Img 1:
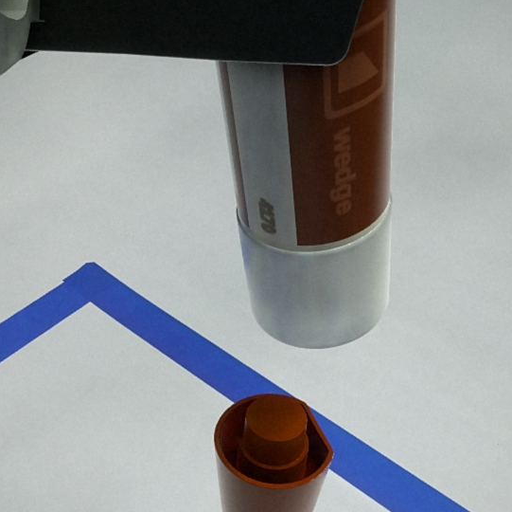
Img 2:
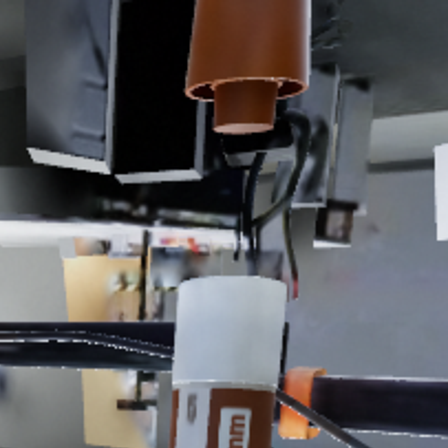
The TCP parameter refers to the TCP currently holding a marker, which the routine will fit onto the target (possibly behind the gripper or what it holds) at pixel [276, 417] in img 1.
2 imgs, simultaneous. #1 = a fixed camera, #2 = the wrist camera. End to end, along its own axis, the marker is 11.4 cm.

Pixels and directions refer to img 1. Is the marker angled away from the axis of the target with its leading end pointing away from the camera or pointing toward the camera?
away

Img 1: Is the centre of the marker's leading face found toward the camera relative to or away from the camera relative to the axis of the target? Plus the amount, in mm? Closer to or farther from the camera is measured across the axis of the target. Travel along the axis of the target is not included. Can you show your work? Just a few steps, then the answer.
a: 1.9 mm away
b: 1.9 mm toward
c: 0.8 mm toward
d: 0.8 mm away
Img 1: leading end at (318, 298), target at (276, 417)
Img 2: leading end at (232, 285), target at (243, 128)
Let g be the gap along the axis, d the offset away from img 1's camera, and s the offset to the right in img 1
s ≈ 3.6 mm
In img 1 it looks 16.1 mm out along the axis: 0.64 g + 0.77 d - 0.02 s = 16.1
In img 2 it looks 23.3 mm out along the axis: 0.99 g + 0.07 d + 0.13 s = 23.3
Solving: g = 22.9 mm, d = 1.9 mm
Final answer: a

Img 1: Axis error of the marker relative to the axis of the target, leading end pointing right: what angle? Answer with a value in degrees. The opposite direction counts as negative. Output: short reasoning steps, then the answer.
Leading end at (318, 298)
30 mm back along its center line: (306, 98)
If it were straight, that would be at (350, 84)
The difference has a component of 41.8 px left
At about 9.76 px/mm, that's 41.8 / 9.76 = 4.3 mm
Its rear end leans asin(4.3 / 30) = 8° that way, so its leading end points right
Final answer: 8

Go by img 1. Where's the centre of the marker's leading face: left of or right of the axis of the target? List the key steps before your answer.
Leading end at (318, 298), target at (276, 417)
Gap along the axis ≈ 23.0 mm
Pushed straight on, it lands at (301, 410)
Its miss has a component of 23.9 px right
Scale that way ≈ 6.7 px/mm
Offset = 23.9 / 6.7 = 3.6 mm
Final answer: right

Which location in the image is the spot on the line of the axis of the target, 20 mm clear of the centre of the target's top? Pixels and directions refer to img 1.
(287, 321)

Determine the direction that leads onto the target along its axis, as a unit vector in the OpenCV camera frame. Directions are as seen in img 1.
[0.04, 0.69, 0.72]

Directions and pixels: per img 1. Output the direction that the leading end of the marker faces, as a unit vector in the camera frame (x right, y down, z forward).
[0.20, 0.63, 0.75]

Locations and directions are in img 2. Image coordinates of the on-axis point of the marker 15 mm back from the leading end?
(224, 377)

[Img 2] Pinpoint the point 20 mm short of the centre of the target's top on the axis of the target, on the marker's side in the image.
(233, 266)

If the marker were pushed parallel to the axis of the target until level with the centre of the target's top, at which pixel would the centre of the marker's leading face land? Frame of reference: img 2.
(243, 132)

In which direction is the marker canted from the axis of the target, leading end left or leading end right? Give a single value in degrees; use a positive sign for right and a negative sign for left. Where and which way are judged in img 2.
1
